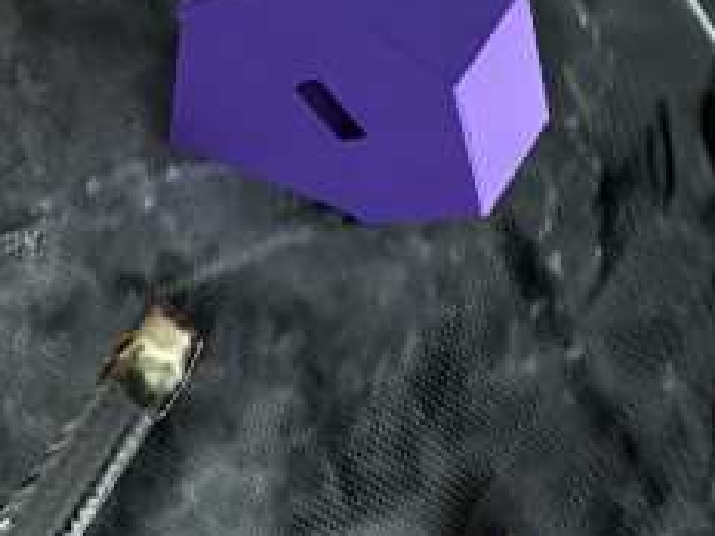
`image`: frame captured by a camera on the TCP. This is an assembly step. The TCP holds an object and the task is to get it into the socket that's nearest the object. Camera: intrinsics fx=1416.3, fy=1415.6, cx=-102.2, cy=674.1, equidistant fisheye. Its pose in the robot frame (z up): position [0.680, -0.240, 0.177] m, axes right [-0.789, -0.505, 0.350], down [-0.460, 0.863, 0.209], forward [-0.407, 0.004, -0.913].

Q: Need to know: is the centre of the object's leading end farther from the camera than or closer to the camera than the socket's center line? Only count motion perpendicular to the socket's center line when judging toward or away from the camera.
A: closer
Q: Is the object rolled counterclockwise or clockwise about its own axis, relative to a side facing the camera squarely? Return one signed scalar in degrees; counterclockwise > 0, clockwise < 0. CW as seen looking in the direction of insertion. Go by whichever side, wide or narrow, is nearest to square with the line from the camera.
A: -22
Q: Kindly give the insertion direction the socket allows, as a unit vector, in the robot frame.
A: [-0.12, -0.99, 0.00]
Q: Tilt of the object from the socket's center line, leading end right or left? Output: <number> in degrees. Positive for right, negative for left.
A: -2
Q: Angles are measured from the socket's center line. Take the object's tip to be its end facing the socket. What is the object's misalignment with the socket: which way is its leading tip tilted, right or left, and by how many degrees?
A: Left, 2 degrees
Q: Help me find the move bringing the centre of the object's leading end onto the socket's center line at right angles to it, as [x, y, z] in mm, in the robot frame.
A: [-1.5, 0.2, -4.4]
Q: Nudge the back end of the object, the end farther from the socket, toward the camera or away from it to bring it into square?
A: Away from it
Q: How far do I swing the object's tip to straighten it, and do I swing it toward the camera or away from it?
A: 9°, toward the camera
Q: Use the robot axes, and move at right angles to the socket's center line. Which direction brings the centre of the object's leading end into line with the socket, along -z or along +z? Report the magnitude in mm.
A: 4.4 mm -z
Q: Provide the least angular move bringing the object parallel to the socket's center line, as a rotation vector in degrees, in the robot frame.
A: [-8, 1, 2]
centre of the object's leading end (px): x=182, y=319
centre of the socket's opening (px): x=329, y=110
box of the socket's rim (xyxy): [290, 78, 368, 141]
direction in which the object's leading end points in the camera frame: [0.56, -0.81, 0.19]
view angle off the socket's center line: 59°
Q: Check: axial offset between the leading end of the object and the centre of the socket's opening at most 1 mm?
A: no
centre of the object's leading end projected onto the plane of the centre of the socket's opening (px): x=345, y=96
